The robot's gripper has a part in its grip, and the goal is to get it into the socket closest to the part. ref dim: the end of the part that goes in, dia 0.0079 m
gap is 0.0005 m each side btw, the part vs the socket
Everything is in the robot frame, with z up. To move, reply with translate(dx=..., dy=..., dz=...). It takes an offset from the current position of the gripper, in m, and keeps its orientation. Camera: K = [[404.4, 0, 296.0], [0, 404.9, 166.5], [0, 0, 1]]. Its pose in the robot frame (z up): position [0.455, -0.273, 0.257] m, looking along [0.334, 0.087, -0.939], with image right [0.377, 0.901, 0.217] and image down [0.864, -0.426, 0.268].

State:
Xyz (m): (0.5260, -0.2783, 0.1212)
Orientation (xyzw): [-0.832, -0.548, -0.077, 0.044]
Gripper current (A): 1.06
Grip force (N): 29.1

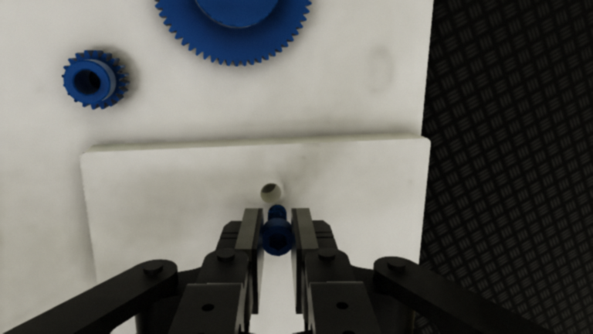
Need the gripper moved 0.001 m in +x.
translate(dx=0.0010, dy=0.0000, dz=0.0000)

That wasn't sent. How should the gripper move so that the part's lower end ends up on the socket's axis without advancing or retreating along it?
translate(dx=-0.0079, dy=0.0011, dz=0.0000)
